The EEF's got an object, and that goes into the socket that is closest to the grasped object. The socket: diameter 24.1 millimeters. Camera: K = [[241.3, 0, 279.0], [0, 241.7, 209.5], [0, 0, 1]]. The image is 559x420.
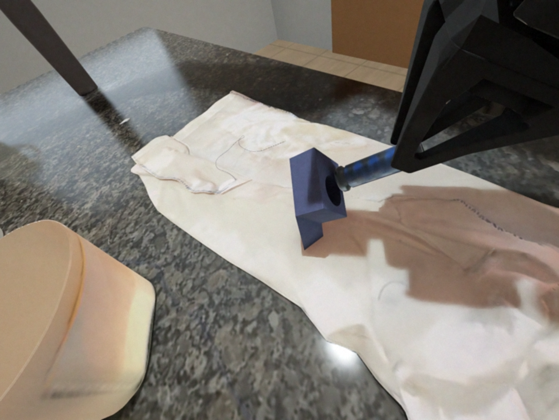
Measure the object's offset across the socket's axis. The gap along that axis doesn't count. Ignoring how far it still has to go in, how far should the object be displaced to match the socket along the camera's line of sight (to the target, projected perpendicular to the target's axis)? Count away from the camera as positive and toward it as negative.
-12.8 mm
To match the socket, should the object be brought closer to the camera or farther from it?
Closer
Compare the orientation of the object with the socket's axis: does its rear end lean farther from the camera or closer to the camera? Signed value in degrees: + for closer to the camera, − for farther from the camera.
0
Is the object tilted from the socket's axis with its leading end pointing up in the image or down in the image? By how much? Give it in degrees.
1 degree down
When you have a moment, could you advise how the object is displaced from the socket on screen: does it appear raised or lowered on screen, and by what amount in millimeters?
Raised, 6.1 mm
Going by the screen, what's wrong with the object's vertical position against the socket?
It's high
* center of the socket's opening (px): (333, 190)
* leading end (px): (340, 179)
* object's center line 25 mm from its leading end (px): (371, 168)
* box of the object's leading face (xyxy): [333, 167, 346, 192]
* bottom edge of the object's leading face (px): (344, 192)
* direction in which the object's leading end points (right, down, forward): [-0.76, 0.26, 0.59]
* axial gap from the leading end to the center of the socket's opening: 2.8 mm
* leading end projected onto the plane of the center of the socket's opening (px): (337, 180)
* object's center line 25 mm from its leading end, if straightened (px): (372, 169)
